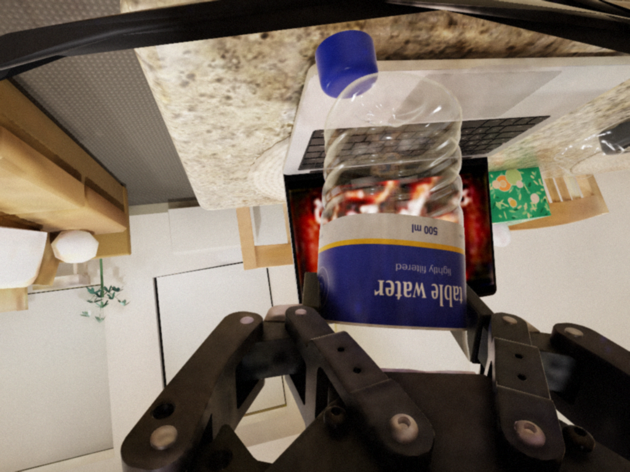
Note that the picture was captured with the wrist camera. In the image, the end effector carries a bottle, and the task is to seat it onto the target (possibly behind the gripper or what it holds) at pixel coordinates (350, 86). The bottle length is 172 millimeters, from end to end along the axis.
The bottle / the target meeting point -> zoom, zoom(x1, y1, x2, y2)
zoom(220, 30, 500, 310)
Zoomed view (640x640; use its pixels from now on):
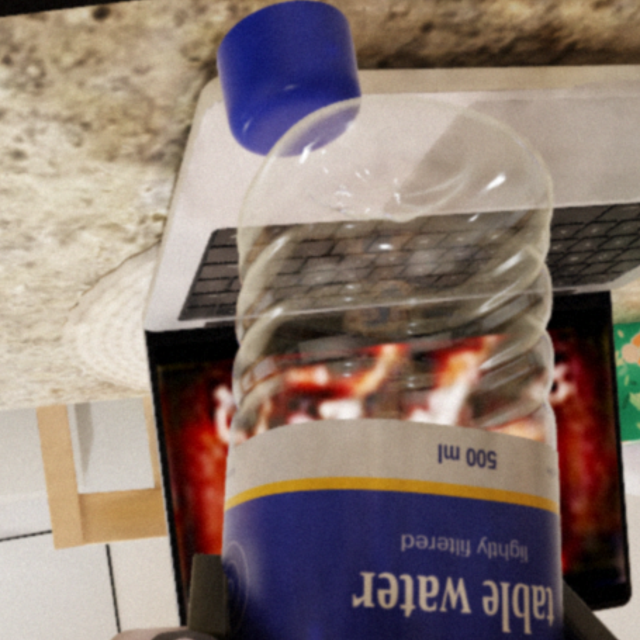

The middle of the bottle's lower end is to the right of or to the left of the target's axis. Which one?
Right

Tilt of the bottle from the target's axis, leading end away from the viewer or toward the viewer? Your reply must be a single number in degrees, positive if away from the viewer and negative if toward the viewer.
7

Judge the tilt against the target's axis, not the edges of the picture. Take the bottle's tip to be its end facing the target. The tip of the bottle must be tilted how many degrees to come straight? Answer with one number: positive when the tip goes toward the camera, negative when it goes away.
+7°

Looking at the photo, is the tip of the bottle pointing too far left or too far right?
It's pointing too far right.
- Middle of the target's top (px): [297, 129]
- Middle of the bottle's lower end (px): [386, 169]
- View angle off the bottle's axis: 58°
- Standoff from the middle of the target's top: 14 mm
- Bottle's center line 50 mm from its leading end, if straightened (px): [427, 388]
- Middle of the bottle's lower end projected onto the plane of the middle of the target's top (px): [374, 110]
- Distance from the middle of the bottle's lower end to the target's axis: 17 mm
